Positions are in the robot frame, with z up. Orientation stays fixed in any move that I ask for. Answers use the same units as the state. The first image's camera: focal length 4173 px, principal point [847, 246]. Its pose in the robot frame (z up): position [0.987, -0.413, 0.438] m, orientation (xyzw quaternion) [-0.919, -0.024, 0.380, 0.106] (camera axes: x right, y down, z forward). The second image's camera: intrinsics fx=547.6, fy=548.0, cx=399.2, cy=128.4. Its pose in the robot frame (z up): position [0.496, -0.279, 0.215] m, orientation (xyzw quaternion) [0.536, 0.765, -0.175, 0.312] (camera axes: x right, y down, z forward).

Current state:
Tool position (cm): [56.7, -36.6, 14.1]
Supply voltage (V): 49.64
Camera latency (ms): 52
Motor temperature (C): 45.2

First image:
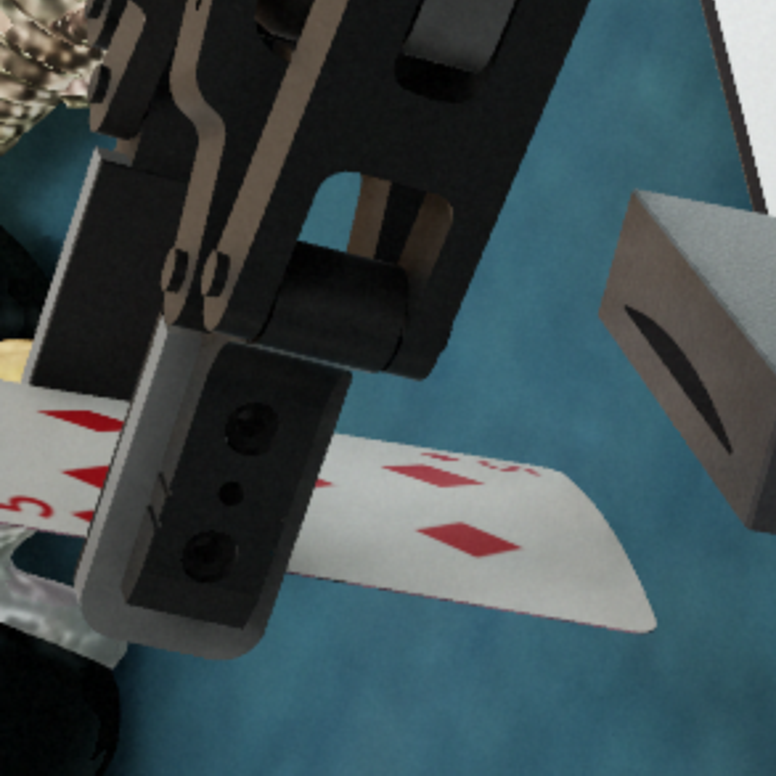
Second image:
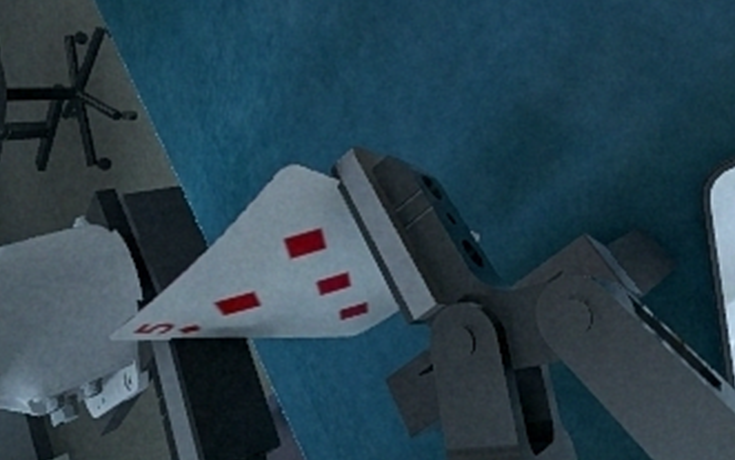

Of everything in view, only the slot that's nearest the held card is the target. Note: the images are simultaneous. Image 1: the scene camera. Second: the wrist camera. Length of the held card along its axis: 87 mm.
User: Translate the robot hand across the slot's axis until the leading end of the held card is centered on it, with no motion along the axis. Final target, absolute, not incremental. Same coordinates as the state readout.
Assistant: [56.5, -34.2, 14.0]
